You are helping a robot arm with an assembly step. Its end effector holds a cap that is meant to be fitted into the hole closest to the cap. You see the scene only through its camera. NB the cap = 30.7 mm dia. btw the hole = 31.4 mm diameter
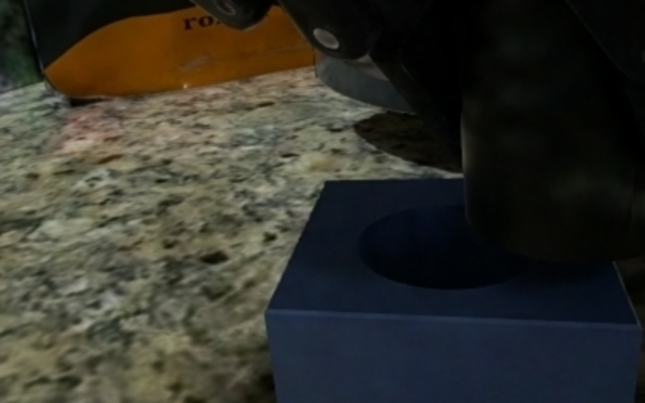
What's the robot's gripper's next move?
Tilt the cap's rear end 3° away from the viewer, pivoting on its bottom. Shift the cap 19.0 mm to the left and 6.5 mm away from the viewer. Then push it straight in.
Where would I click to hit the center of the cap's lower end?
[570, 208]
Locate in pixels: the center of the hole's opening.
[446, 242]
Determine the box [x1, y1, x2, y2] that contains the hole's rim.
[356, 205, 542, 289]
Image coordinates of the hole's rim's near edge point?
[437, 289]
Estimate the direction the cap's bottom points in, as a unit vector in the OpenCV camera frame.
[0.17, 0.89, 0.43]
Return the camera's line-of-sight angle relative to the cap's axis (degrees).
62°
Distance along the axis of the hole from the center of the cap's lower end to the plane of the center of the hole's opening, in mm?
10.0 mm
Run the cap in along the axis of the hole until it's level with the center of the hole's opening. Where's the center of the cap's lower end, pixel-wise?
[567, 266]
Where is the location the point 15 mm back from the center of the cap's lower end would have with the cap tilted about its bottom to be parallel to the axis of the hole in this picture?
[576, 113]
